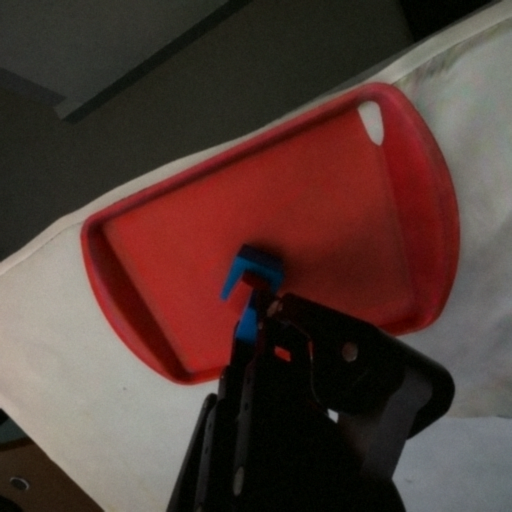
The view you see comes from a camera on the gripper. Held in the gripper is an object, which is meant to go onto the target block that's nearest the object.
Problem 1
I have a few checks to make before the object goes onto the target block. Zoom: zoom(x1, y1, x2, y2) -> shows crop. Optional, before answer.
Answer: zoom(200, 220, 360, 380)
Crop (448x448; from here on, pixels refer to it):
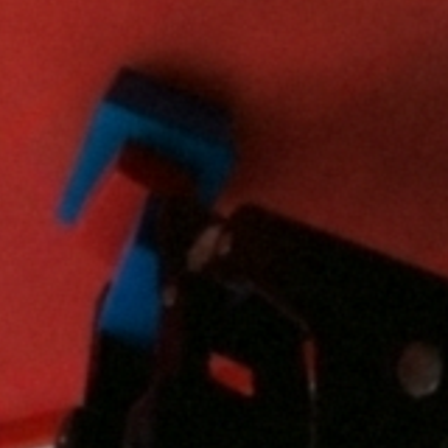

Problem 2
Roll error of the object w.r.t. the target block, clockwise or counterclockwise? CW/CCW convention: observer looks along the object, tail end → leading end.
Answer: Counterclockwise

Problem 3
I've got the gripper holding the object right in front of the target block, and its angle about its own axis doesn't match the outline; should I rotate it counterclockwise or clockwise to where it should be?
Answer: Rotate it 11.5° clockwise.

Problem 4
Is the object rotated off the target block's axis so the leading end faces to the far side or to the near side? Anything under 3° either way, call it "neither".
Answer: neither

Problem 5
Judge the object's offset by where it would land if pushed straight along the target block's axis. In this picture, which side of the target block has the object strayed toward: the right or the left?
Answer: It has strayed toward the right.

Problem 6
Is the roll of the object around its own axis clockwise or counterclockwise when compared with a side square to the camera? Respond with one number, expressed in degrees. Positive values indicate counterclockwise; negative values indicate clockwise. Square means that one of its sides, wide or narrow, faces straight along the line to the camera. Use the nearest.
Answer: -15.0

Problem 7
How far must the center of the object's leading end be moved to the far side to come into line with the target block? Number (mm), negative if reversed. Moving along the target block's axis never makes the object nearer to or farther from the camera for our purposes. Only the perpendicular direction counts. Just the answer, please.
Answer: -1.5

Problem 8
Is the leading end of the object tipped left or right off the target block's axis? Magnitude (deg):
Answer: Right, 1.2°
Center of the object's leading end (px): (177, 249)
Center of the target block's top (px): (131, 230)
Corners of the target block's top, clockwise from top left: (115, 167), (200, 220), (146, 289), (66, 240)
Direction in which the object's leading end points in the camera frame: [0.11, -0.29, 0.95]
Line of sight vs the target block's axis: 31.2°
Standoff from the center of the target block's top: 3.0 mm
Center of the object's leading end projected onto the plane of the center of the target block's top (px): (178, 243)
